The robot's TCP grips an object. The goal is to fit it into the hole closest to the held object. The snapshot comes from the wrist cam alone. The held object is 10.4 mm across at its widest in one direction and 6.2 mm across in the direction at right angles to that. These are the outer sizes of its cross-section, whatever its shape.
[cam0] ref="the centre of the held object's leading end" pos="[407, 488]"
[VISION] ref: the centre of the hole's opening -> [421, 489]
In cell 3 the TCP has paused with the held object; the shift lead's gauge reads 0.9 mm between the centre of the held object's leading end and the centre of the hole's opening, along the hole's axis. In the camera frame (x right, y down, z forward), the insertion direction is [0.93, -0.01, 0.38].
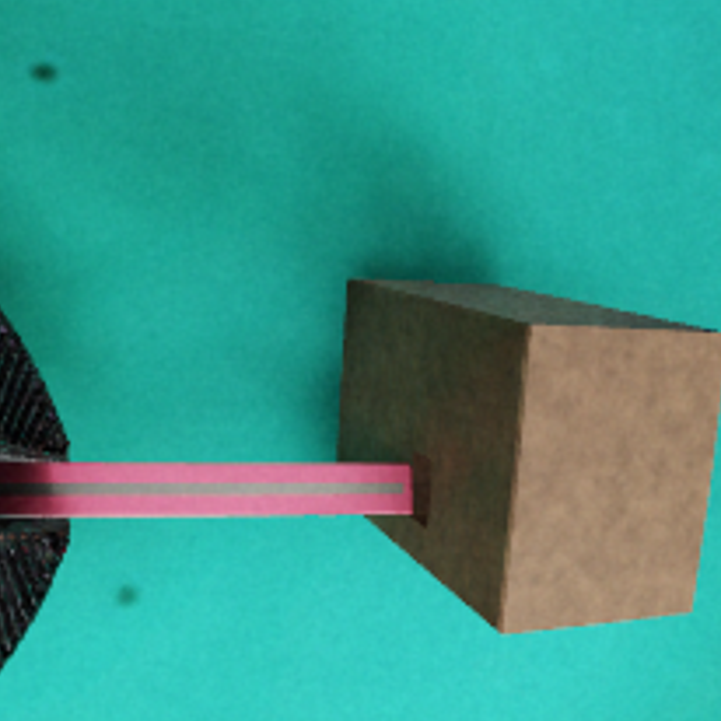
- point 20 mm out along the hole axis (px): [327, 492]
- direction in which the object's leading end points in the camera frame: [0.93, 0.01, 0.37]
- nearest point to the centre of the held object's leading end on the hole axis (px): [417, 489]
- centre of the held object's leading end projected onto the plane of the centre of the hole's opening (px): [411, 488]
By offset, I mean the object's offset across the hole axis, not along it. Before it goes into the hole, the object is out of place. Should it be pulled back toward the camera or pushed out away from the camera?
Pulled back
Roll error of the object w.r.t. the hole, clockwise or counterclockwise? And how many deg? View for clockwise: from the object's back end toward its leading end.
Unclear from this view: somewhere between 7.0° counterclockwise and 41.0° counterclockwise. I'd look again from closer, or from another side.
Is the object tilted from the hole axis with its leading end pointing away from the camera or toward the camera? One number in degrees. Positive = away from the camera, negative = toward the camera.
-0.3
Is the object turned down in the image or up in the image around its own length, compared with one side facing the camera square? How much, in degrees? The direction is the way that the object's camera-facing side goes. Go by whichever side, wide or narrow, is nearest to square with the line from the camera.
Unclear from this view: somewhere between 20.0° up and 13.0° down. A closer look or another angle would help.
